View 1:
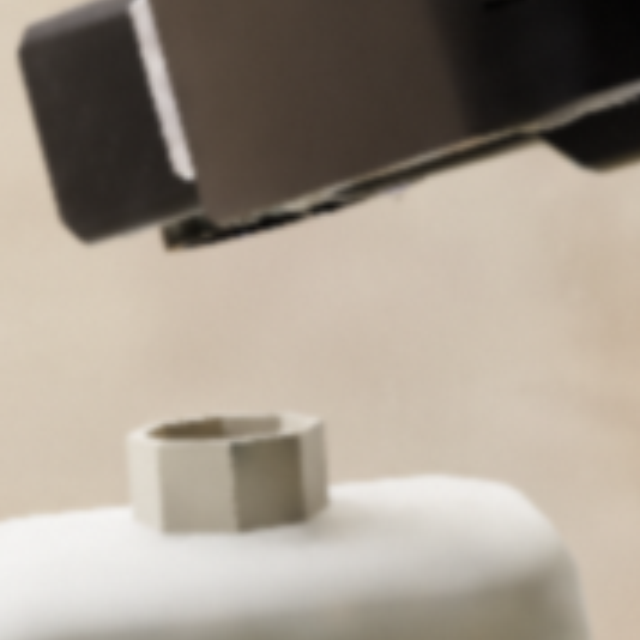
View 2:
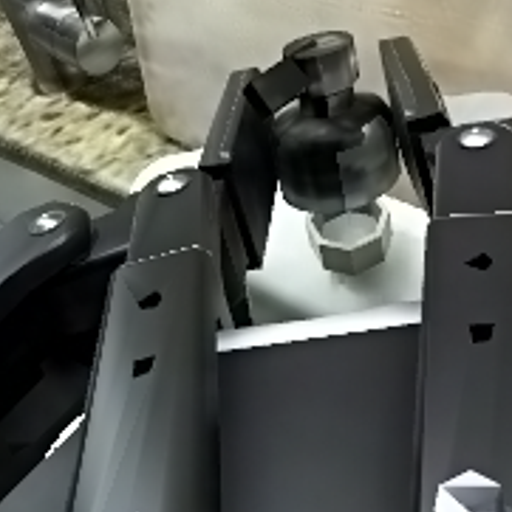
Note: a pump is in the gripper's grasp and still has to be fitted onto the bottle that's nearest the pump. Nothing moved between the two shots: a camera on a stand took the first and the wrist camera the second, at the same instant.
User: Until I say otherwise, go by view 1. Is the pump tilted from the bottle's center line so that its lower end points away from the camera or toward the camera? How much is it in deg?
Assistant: 11° toward
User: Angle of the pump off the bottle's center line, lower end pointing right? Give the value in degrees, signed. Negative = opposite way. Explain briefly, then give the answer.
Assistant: Lower end at (281, 225)
10 mm back along its center line: (253, 127)
If it were straight, that would be at (273, 123)
The difference has a component of 20.3 px left
At about 10.19 px/mm, that's 20.3 / 10.19 = 2.0 mm
Its tail end leans asin(2.0 / 10) = 12° that way, so its lower end points right
So: 12
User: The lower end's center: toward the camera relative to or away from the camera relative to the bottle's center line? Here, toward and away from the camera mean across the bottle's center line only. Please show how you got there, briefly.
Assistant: View 1: lower end at (281, 225), bottle at (224, 428)
View 2: lower end at (341, 180), bottle at (346, 215)
Let g be the gap along the axis, d the offset away from view 1's camera, and s the offset to the right in view 1
s ≈ 7.1 mm
In view 1 it looks 19.5 mm out along the axis: 0.99 g + 0.15 d = 19.5
In view 2 it looks 0.3 mm across the axis (right is positive): 0.77 d + 0.63 s = 0.3
Solving: g = 20.5 mm, d = -5.4 mm
So: toward
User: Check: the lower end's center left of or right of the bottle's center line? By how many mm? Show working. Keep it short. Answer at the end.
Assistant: Lower end at (281, 225), bottle at (224, 428)
Gap along the axis ≈ 20.5 mm
Pushed straight on, it lands at (296, 430)
Its miss has a component of 70.8 px right
Scale that way ≈ 10.01 px/mm
Offset = 70.8 / 10.01 = 7.1 mm
So: 7.1 mm right
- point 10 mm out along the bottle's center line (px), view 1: (217, 329)
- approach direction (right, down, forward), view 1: [0.07, 0.99, 0.14]
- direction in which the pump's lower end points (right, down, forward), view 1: [0.27, 0.96, -0.05]
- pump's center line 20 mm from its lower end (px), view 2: (325, 91)
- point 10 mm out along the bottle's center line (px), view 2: (340, 184)
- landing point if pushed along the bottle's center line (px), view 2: (353, 245)
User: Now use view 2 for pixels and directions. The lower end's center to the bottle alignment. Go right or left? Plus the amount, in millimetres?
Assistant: 0.3 mm left
